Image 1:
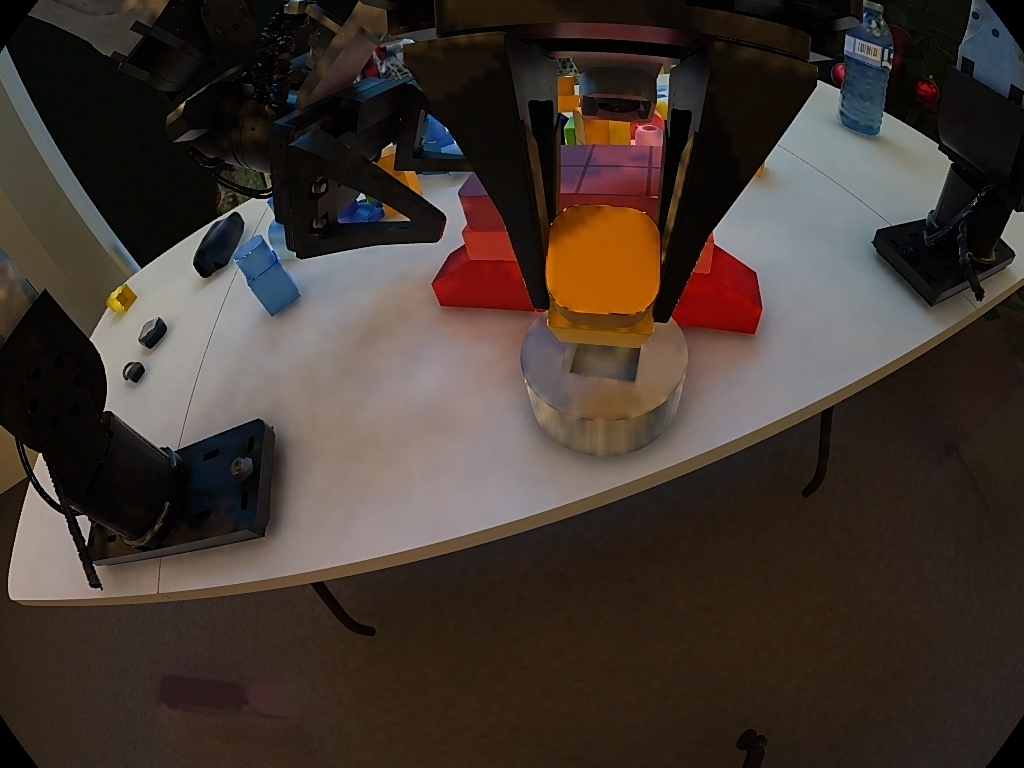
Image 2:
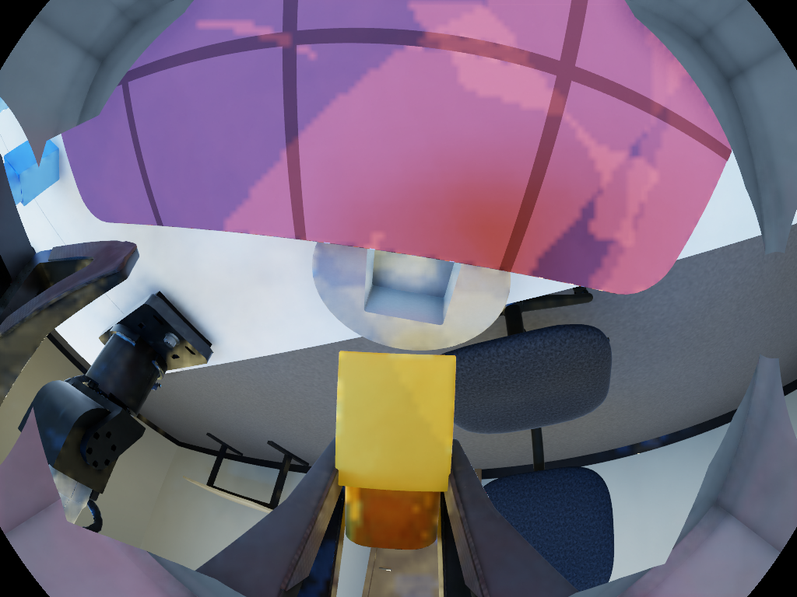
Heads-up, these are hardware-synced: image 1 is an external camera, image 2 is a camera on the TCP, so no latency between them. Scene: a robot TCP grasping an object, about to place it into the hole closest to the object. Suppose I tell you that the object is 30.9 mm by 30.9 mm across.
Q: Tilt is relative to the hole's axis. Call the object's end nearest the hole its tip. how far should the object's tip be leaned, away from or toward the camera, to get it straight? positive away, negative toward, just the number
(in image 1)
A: -35.0°

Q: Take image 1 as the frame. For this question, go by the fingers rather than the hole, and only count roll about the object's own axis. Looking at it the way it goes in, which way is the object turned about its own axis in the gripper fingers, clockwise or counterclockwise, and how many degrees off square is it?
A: 1.7° counterclockwise

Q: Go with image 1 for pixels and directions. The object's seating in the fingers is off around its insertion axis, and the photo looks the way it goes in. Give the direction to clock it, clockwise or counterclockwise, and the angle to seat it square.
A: clockwise, 1.7°

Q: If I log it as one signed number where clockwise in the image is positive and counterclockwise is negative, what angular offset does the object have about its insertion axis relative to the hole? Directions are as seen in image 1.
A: -5.7°

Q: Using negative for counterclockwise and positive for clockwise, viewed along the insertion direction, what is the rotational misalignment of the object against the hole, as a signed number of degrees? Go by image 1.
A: -5.7°

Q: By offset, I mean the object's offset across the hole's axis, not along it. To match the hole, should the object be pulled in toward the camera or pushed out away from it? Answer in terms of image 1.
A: Pushed out

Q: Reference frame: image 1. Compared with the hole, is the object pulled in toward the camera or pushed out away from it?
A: Pulled in

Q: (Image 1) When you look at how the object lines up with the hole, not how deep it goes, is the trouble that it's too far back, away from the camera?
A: No
